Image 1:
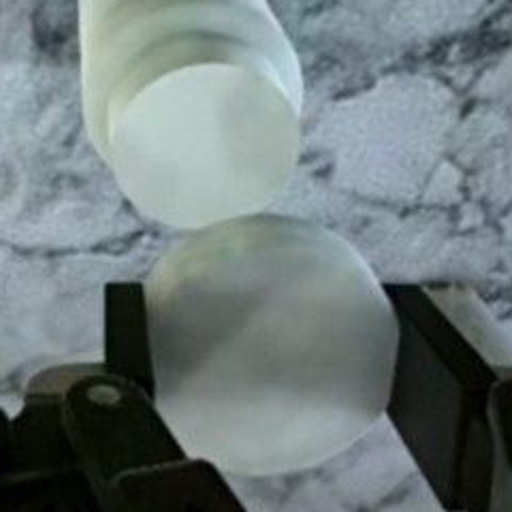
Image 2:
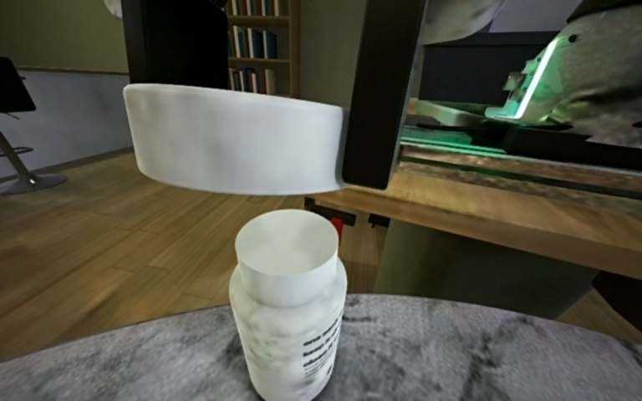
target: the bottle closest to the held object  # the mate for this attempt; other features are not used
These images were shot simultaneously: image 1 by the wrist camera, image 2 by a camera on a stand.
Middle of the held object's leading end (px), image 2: [266, 163]
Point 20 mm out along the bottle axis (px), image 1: [220, 201]
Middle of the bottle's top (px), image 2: [288, 235]
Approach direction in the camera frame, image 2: [-0.05, 0.87, 0.49]
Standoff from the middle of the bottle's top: 36.3 mm
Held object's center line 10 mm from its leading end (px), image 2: [267, 119]

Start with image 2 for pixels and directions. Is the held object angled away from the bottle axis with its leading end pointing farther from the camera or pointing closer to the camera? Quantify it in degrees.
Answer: Closer, 8.0°

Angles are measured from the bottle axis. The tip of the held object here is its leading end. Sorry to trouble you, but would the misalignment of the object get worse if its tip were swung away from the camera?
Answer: No

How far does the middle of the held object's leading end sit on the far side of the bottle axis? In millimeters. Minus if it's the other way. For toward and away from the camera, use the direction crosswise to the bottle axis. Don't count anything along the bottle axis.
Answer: -17.3

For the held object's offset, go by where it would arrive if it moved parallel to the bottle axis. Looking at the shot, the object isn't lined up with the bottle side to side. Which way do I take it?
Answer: Right

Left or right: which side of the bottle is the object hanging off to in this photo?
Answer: left
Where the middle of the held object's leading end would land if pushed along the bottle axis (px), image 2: [275, 269]
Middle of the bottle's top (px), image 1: [206, 150]
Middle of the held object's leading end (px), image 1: [255, 327]
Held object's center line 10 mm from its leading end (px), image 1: [266, 357]
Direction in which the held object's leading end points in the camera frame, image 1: [-0.02, -0.32, 0.95]
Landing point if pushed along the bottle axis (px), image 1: [224, 218]

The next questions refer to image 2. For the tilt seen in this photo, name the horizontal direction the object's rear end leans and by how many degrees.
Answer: Right, 4.5°

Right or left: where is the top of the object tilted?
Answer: right
